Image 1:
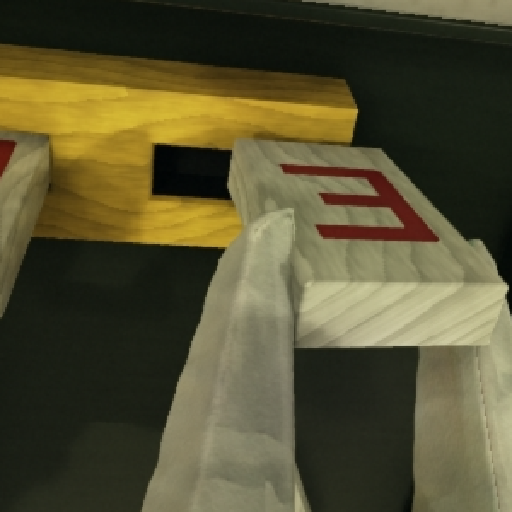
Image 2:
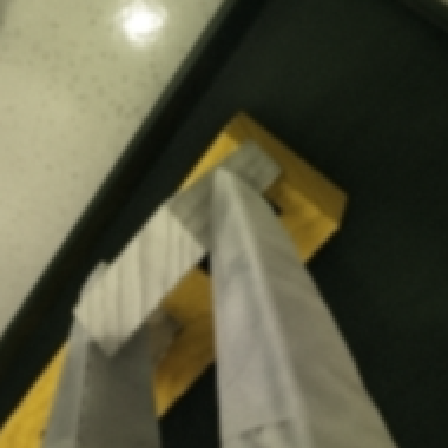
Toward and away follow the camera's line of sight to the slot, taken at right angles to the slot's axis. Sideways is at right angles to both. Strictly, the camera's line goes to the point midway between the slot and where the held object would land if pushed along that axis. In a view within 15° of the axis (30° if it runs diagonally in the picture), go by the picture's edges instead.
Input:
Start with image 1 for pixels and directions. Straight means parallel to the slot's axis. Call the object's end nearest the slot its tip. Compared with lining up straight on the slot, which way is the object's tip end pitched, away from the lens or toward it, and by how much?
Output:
Away from the lens, 4°

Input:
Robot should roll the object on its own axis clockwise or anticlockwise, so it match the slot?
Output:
anticlockwise

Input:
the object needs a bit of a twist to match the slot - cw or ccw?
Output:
ccw

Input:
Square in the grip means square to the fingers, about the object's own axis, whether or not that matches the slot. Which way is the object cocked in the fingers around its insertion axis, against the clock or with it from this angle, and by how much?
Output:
Against the clock, 12°

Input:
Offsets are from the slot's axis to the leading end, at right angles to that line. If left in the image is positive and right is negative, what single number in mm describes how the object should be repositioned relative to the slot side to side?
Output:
+16.8 mm

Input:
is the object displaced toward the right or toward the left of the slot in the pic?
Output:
toward the right

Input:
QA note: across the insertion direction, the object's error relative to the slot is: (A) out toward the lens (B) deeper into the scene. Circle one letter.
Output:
A

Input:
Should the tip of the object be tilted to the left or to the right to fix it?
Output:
The tip should be tilted to the right.
